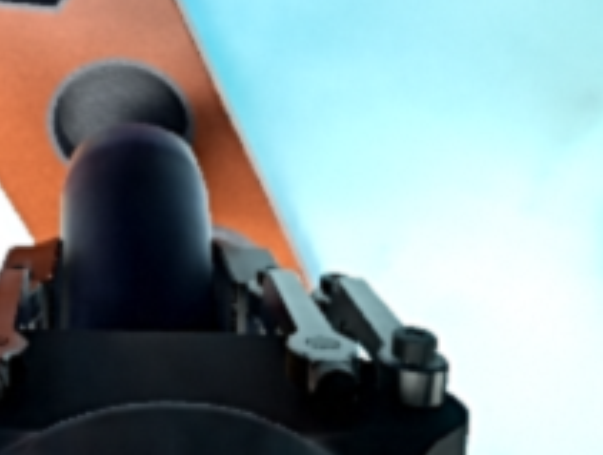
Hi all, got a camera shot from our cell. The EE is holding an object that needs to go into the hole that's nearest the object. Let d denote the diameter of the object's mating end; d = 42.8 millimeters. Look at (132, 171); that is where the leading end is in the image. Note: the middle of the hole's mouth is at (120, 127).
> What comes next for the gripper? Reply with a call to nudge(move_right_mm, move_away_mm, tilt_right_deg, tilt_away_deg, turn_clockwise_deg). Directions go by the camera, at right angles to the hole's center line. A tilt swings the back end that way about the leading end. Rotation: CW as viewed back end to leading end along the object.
nudge(-6.5, -8.6, -8, -9, 0)
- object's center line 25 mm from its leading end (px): (135, 228)
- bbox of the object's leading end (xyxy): [69, 120, 196, 217]
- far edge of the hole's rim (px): (109, 183)
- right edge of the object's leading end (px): (195, 177)
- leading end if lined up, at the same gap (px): (116, 144)
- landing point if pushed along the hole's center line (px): (135, 153)
